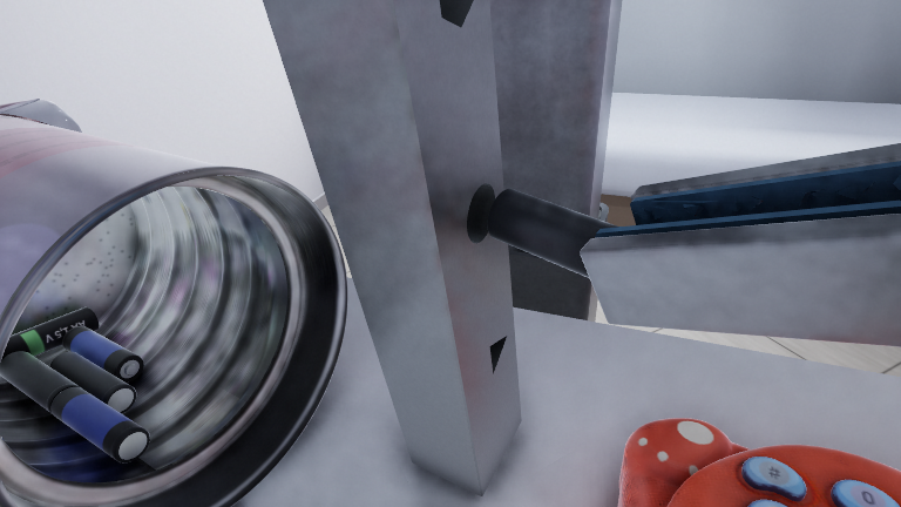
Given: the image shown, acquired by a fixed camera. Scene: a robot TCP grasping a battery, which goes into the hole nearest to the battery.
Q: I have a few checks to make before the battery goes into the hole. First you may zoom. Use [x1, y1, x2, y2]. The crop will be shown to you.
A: [430, 110, 650, 330]
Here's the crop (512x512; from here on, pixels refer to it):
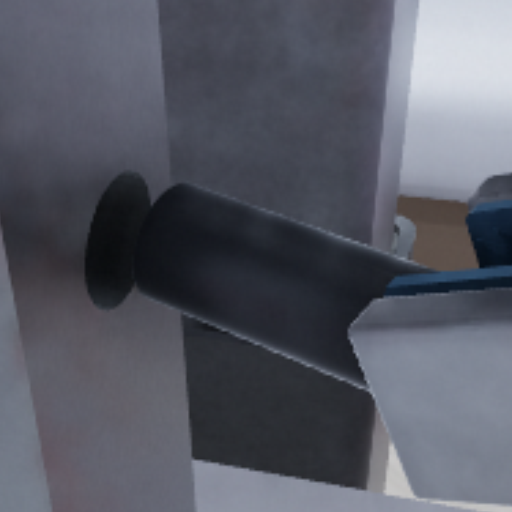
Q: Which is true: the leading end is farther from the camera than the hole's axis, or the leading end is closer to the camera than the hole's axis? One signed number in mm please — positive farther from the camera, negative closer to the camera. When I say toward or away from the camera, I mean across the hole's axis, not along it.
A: 3.0
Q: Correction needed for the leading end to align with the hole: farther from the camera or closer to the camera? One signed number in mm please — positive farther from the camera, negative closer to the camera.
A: -3.0
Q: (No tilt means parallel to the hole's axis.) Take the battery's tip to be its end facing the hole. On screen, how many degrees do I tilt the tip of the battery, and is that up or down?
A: 8°, down
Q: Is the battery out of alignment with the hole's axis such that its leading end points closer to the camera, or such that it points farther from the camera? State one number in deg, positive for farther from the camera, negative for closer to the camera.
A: 4
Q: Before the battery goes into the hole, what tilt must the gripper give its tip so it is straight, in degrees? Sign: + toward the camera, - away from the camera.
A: +4°
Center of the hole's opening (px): [119, 241]
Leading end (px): [154, 235]
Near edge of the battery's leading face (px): [127, 228]
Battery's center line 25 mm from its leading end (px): [350, 310]
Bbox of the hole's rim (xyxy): [84, 171, 151, 310]
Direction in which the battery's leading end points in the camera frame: [-0.79, -0.36, 0.50]
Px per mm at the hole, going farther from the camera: 3.7
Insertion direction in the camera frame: [-0.86, -0.22, 0.46]
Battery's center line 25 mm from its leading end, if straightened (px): [365, 278]
